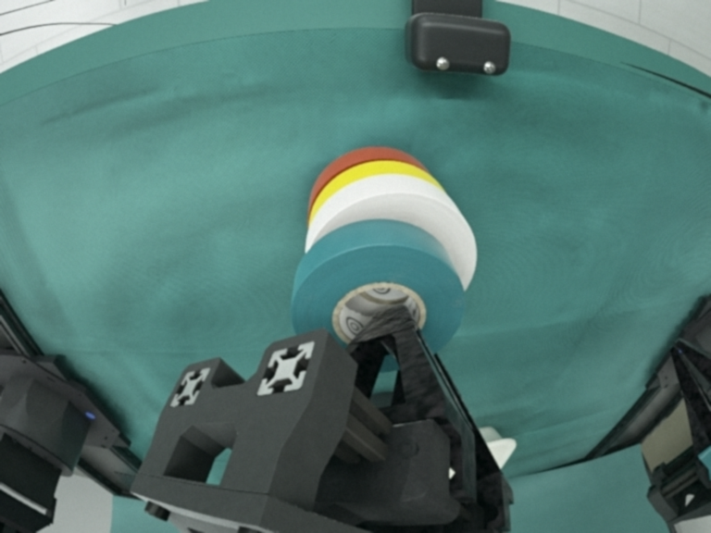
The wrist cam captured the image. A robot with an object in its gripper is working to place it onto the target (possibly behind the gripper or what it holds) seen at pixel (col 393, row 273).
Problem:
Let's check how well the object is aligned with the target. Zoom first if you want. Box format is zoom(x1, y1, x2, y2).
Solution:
zoom(170, 100, 500, 430)
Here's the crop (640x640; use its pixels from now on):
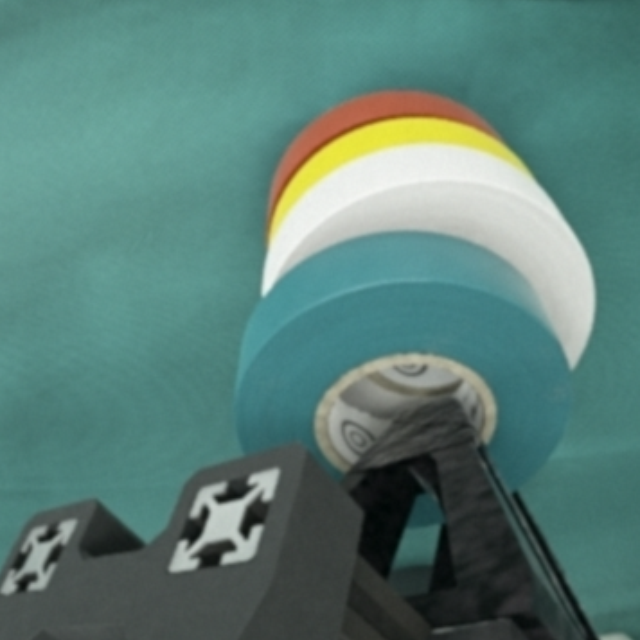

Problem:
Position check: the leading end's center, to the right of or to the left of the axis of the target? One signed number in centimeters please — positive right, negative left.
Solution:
-0.9

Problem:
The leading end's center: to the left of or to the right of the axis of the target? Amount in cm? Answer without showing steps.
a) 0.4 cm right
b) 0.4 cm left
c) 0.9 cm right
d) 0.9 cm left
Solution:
d

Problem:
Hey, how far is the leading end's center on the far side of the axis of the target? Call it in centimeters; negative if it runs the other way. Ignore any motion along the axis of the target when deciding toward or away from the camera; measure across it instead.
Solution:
0.4

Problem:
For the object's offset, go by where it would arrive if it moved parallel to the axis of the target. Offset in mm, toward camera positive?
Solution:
-4 mm

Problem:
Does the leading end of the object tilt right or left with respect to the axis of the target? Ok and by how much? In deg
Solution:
1 deg right

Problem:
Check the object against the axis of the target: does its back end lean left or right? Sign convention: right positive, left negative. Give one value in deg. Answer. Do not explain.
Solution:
-1

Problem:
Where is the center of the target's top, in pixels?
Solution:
x=432, y=335

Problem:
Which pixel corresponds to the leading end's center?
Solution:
x=398, y=367

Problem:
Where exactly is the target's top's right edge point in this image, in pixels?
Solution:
x=597, y=299

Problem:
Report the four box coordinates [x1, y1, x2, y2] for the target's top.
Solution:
[260, 179, 595, 453]

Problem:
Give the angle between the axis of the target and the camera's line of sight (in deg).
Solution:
38

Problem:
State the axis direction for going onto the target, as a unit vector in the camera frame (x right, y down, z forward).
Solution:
[-0.07, -0.59, 0.81]

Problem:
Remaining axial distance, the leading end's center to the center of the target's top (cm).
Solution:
0.3 cm

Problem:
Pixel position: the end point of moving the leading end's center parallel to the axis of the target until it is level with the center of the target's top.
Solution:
x=396, y=358
